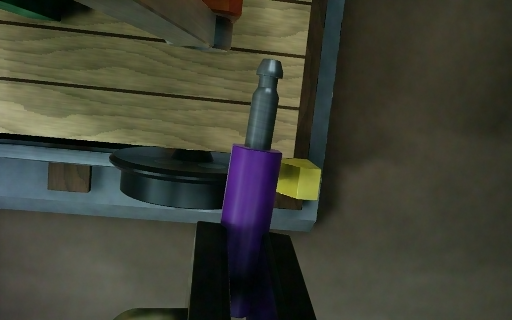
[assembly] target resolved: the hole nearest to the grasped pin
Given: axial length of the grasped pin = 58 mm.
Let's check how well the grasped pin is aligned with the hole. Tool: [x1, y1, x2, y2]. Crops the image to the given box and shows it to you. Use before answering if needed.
[160, 0, 460, 300]
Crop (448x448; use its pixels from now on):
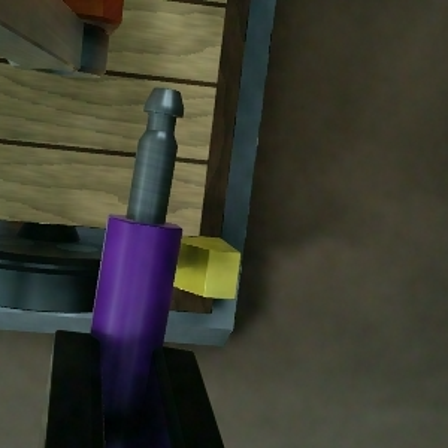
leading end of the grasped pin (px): [167, 89]
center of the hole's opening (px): [56, 71]
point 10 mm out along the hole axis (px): [51, 137]
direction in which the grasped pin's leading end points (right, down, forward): [0.16, -0.98, -0.11]
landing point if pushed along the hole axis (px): [167, 81]

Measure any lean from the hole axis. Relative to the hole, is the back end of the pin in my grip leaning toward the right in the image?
No

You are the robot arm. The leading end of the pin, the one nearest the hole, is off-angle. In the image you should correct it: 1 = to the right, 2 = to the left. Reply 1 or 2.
2

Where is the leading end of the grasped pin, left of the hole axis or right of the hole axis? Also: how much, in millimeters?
right, 16.7 mm

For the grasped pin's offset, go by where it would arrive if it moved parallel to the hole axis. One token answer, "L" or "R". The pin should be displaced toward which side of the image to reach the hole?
L

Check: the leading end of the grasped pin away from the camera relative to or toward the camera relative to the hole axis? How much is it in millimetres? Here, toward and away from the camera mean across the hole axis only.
Hard to tell from this view: probably between 11.0 mm toward and 1.0 mm toward. A closer look or another angle would help.
